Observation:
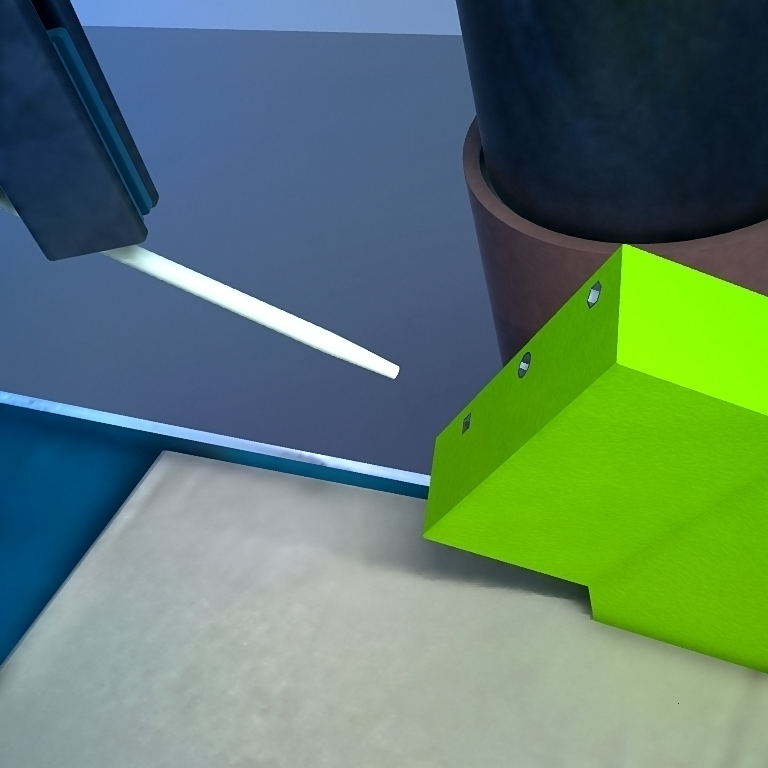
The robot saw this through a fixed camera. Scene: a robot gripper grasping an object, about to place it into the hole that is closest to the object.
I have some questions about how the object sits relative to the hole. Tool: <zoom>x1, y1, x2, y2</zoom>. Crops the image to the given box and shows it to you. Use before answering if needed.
<zoom>340, 240, 630, 530</zoom>
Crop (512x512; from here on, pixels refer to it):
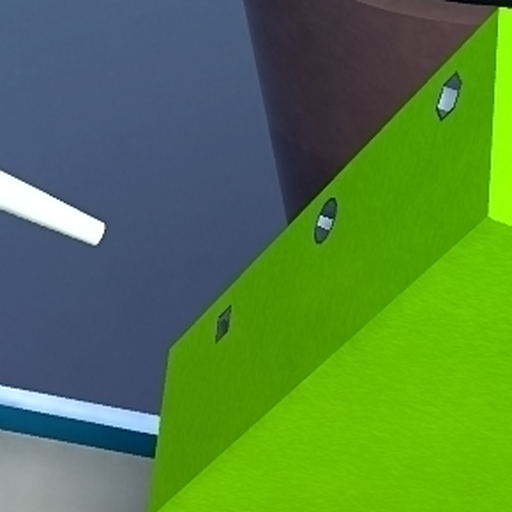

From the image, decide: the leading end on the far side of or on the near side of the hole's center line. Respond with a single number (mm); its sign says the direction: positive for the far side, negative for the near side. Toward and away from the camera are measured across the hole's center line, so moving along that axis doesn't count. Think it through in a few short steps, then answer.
Leading end at (101, 235), hole at (325, 220)
Gap along the axis ≈ 27.7 mm
Pushed straight in, it lands at (291, 297)
Its miss has a component of 7.3 px to the far side
Scale that way ≈ 2.53 px/mm
Offset = 7.3 / 2.53 = 2.9 mm
Answer: 2.9

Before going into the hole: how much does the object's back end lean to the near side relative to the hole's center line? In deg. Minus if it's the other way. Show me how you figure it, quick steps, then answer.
If it were straight, the object would be seen about 76° from end-on
It's seen about 72° from end-on
Its back end leans 76 - 72 = 4° to the near side, so its leading end points to the far side
Answer: 4
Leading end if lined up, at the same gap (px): (133, 156)
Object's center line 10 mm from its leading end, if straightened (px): (30, 212)
